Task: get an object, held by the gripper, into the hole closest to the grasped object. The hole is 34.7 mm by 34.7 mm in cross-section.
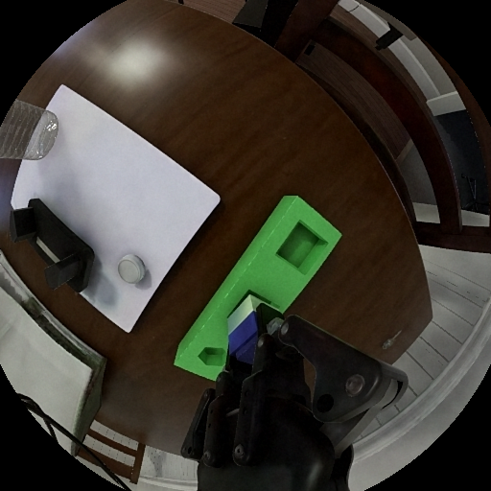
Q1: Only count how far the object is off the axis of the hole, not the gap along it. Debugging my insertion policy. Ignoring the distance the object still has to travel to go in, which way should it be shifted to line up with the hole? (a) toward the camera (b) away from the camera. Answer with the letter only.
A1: b
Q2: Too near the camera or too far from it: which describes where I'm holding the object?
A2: Too near the camera.
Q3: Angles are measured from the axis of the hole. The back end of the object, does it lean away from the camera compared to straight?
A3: Yes
